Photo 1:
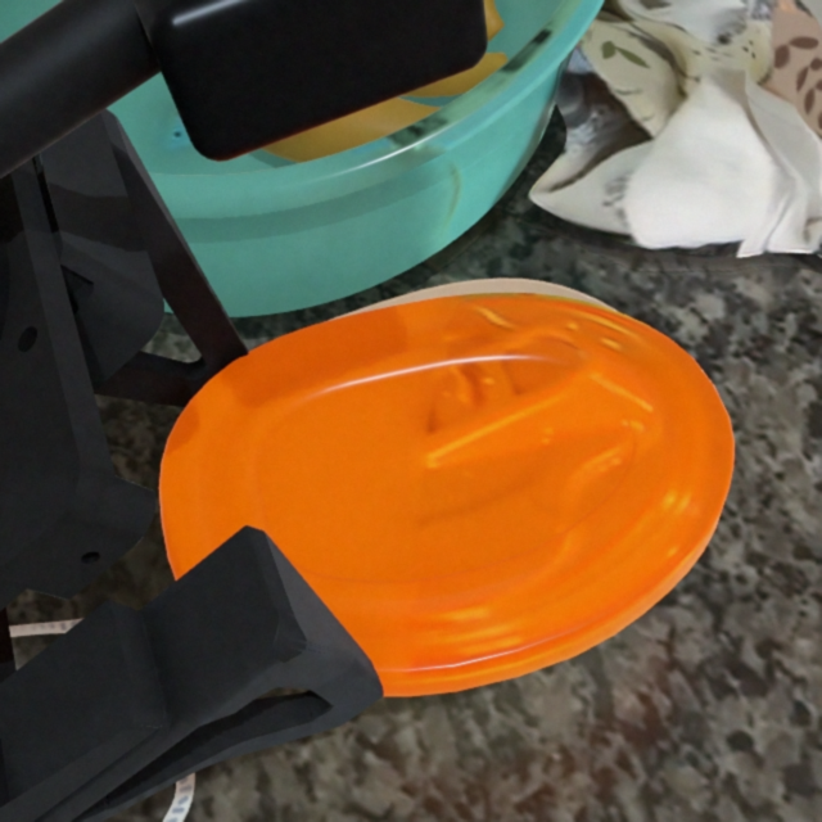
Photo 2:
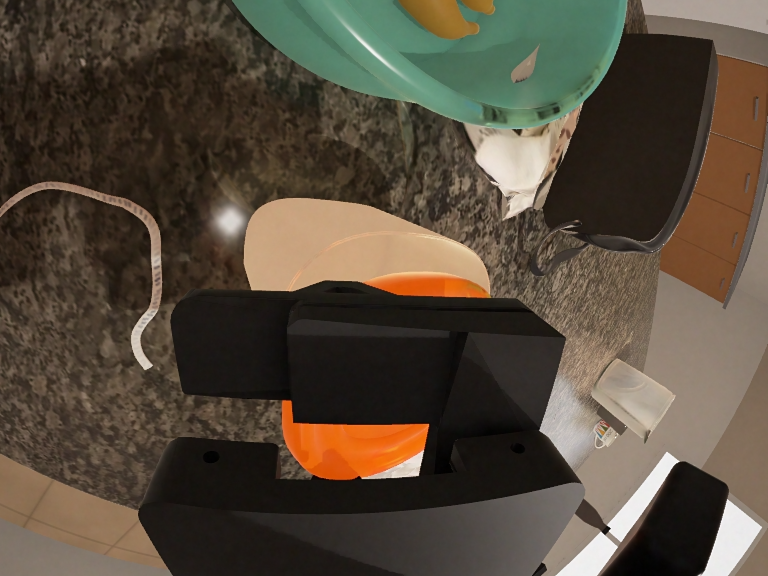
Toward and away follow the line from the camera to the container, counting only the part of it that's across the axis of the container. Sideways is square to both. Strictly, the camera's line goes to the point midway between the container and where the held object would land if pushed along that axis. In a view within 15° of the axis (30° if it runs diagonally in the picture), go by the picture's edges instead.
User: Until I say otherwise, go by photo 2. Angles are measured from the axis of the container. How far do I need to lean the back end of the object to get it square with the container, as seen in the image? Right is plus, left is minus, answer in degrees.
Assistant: -11.6°
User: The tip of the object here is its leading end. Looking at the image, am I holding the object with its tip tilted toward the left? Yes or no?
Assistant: Yes
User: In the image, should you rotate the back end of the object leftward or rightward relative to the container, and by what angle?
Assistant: Leftward, 11.6°
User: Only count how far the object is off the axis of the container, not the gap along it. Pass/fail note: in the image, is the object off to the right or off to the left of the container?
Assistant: Off to the left
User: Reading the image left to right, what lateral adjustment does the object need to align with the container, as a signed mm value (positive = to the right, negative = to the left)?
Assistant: +14.7 mm
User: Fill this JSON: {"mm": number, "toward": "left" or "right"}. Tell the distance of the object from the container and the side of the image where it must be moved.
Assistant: {"mm": 14.7, "toward": "right"}
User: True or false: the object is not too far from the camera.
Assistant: False
